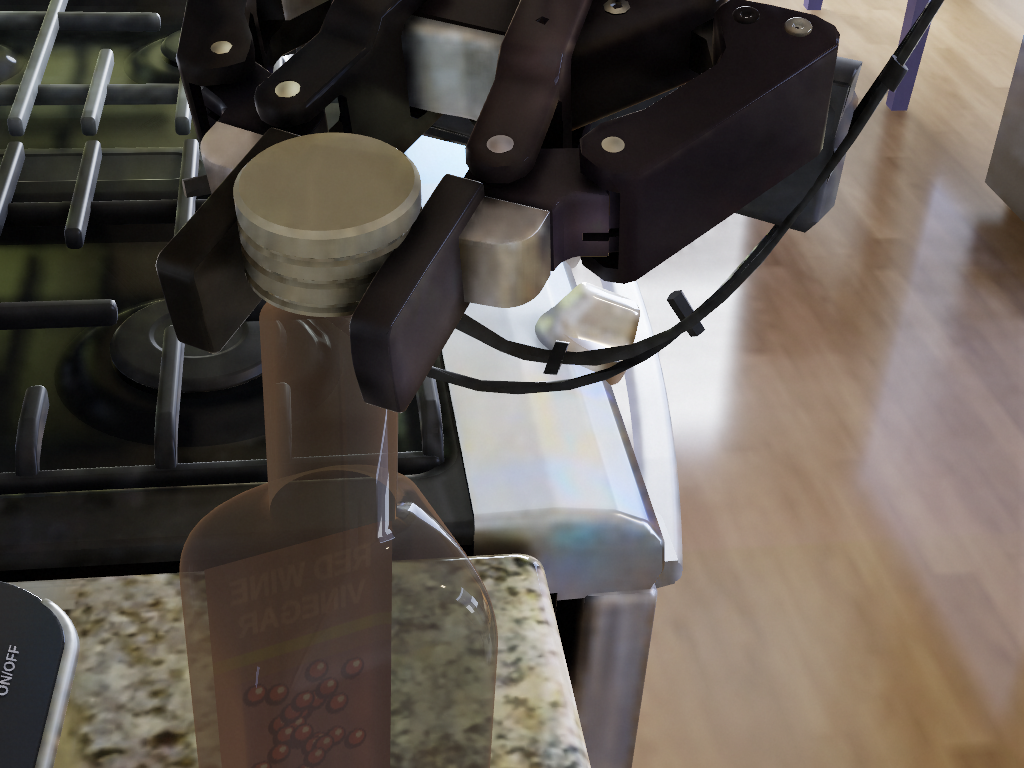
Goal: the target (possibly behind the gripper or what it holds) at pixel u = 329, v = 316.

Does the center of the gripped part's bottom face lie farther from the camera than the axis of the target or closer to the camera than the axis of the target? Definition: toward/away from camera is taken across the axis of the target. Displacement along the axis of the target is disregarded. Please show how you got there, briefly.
Lower end at (334, 261), target at (329, 316)
Gap along the axis ≈ 12.2 mm
Pushed straight on, it lands at (335, 321)
Its miss has a component of 5.7 px closer to the camera
Scale that way ≈ 2.9 px/mm
Offset = 5.7 / 2.9 = 2.0 mm
=> Closer
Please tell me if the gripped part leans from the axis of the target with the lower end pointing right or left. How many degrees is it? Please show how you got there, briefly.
Lower end at (334, 261)
10 mm back along its center line: (330, 213)
If it were straight, that would be at (333, 209)
The difference has a component of 3.6 px left
At about 5.97 px/mm, that's 3.6 / 5.97 = 0.6 mm
Its upper end leans asin(0.6 / 10) = 3° that way, so its lower end points right
=> Right, 3 degrees
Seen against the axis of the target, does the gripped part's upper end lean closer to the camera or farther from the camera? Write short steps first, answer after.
Lower end at (334, 261)
10 mm back along its center line: (330, 213)
If it were straight, that would be at (333, 209)
The difference has a component of 3.8 px closer to the camera
At about 2.69 px/mm, that's 3.8 / 2.69 = 1.4 mm
Its upper end leans asin(1.4 / 10) = 8° that way, so its lower end points farther from the camera
=> Closer
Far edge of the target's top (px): (329, 281)
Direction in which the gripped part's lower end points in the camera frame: [-0.01, 0.74, 0.67]
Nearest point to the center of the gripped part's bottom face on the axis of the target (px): (328, 256)
